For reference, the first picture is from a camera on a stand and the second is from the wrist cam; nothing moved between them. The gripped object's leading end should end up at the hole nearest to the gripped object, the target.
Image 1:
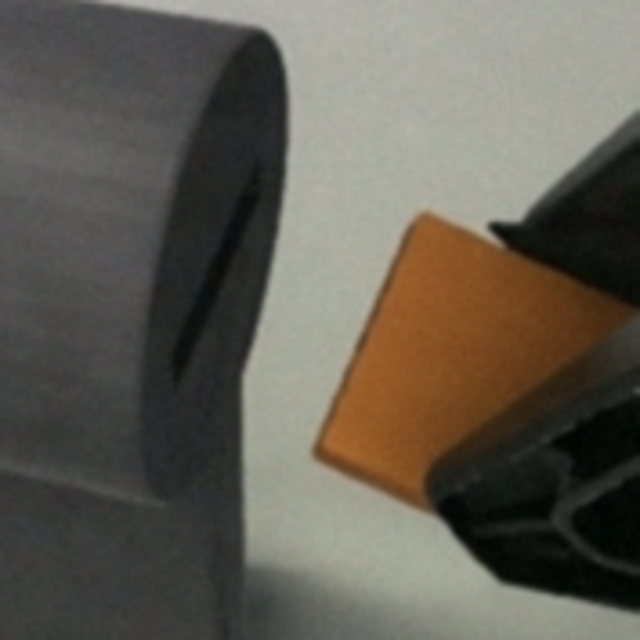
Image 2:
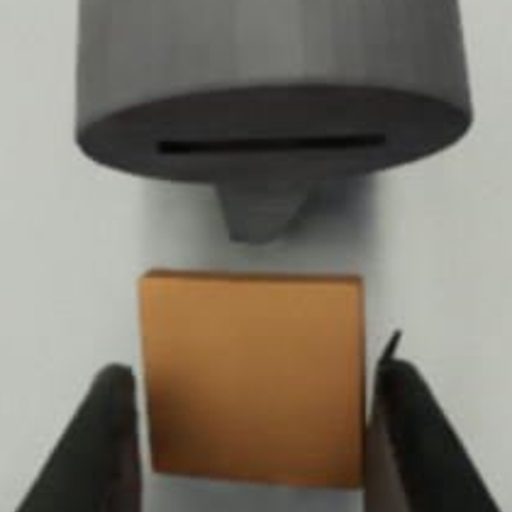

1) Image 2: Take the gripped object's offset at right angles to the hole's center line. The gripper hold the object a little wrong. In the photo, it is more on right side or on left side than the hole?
Left side
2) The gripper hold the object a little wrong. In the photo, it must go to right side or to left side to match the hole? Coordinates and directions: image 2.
Right side
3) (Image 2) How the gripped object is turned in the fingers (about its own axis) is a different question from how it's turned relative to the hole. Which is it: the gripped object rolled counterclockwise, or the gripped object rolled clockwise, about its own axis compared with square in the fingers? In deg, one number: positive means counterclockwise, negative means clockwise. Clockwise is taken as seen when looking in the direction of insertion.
+14
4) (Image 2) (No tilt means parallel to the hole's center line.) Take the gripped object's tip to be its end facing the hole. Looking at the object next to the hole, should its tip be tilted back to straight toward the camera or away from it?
Its tip should be tilted back away from the camera.
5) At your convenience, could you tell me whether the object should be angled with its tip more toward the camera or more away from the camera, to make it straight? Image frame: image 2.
Away
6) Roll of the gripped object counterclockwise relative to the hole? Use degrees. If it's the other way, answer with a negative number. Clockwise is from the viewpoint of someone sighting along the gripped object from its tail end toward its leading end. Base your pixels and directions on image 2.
+17
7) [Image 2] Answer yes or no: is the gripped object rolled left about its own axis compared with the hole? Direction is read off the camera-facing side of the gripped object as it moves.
Yes
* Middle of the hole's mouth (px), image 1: (218, 270)
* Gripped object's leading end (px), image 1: (365, 332)
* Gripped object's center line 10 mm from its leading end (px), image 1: (464, 378)
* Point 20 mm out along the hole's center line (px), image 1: (426, 312)
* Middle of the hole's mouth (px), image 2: (274, 144)
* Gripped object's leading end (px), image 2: (248, 276)
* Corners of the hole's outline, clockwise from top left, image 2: (155, 141), (394, 133), (386, 145), (159, 154)
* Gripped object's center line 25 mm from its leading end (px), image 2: (257, 471)
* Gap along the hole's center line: 15.3 mm
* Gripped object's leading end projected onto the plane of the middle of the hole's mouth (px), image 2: (243, 146)
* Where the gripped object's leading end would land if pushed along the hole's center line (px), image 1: (206, 300)
